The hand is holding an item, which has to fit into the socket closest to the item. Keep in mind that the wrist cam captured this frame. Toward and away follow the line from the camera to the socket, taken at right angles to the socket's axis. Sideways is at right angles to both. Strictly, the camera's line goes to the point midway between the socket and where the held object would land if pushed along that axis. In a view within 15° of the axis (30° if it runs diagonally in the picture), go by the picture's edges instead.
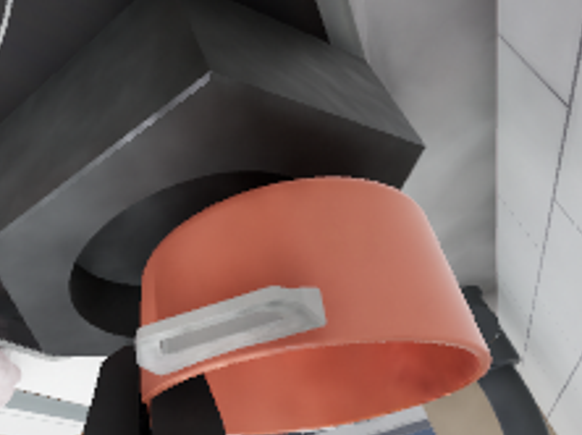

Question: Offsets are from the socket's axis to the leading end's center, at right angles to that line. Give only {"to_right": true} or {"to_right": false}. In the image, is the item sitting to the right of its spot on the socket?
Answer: {"to_right": true}
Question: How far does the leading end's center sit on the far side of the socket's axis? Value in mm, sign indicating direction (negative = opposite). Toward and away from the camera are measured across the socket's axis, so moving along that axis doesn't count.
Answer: -1.1
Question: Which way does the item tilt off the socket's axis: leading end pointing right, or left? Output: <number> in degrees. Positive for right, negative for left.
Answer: +9.1
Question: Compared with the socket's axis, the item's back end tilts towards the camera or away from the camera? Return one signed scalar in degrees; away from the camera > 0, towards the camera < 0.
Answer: +1.3
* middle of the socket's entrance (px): (197, 274)
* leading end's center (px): (271, 263)
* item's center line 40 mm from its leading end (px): (297, 390)
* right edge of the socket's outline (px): (330, 221)
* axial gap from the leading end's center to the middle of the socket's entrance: 6.8 mm
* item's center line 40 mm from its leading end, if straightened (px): (322, 384)
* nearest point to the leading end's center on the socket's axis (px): (203, 291)
